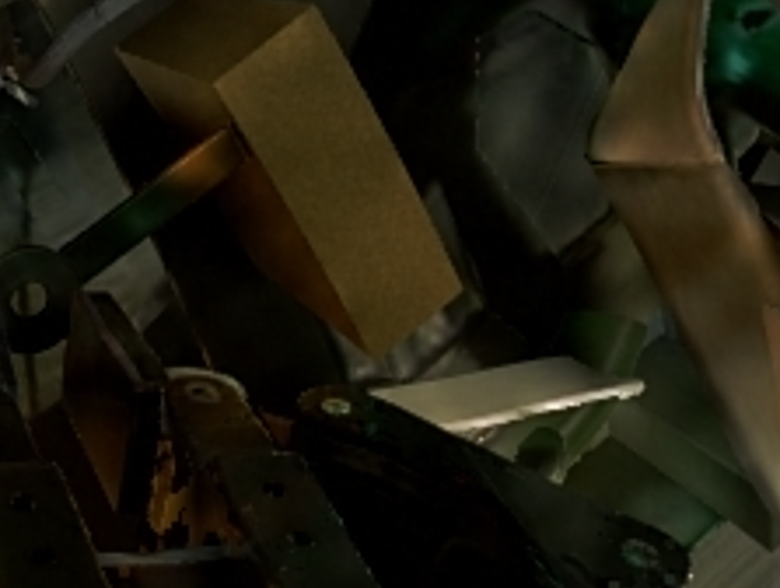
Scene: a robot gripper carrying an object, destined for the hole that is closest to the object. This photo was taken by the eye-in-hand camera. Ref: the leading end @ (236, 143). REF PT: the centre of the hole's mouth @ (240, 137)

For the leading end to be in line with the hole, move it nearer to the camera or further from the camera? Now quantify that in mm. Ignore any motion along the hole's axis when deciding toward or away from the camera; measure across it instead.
Can't tell exactly from this view: probably between 6 mm nearer and 6 mm further. A closer look or another angle would help.
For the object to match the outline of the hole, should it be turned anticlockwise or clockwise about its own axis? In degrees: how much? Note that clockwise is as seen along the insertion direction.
Hard to tell from this view: probably between 19° clockwise and 16° anticlockwise. A closer look or another angle would help.
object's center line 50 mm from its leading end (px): (8, 317)
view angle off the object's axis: 78°
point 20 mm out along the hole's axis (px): (152, 205)
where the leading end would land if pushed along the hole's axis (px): (244, 136)
